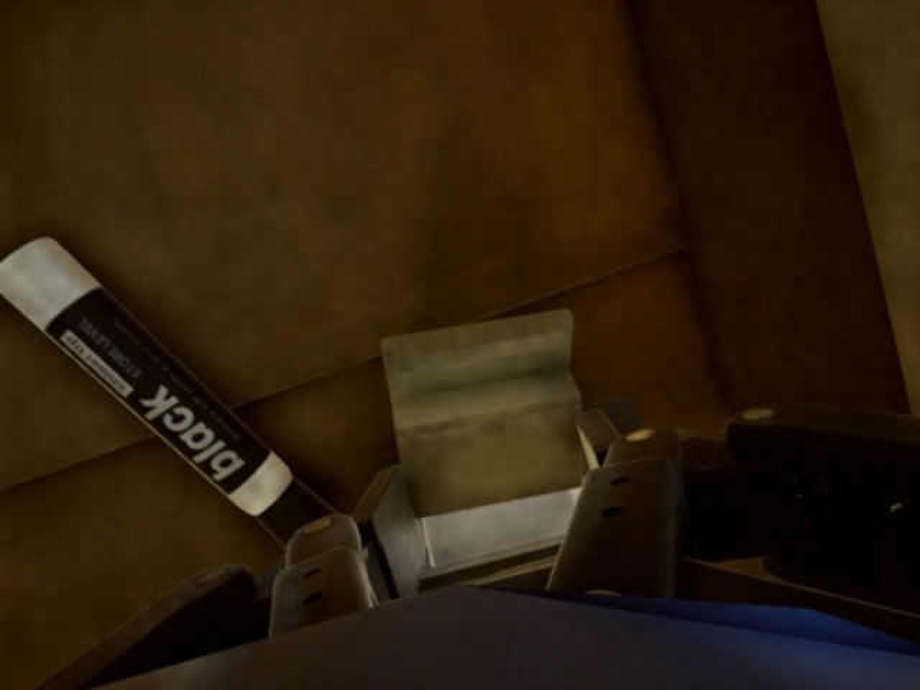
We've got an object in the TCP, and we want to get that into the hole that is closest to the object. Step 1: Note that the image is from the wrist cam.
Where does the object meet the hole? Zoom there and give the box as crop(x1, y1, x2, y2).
crop(260, 290, 660, 690)
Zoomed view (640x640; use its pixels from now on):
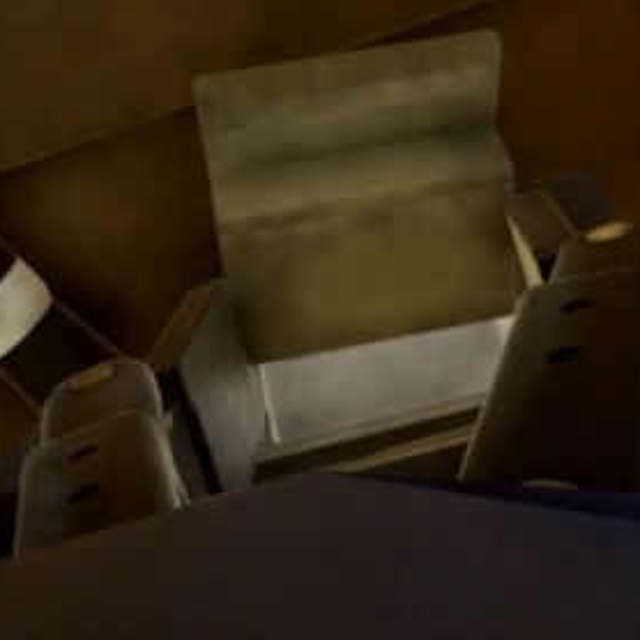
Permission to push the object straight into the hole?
No. Swing the object's rear end 13° closer to the camera, pivoting on its leading end. Shift the object 4.2 mm right and 5.5 mm closer to the camera. Then guide it straight in.
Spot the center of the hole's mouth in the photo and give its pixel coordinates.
(394, 348)
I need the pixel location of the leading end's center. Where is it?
(367, 293)
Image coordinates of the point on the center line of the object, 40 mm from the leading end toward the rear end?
(361, 109)
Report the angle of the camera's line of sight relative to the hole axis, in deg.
21°
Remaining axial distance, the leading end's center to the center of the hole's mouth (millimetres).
9.3 mm
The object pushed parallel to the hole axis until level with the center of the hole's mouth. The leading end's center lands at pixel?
(368, 316)
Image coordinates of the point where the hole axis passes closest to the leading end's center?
(394, 326)
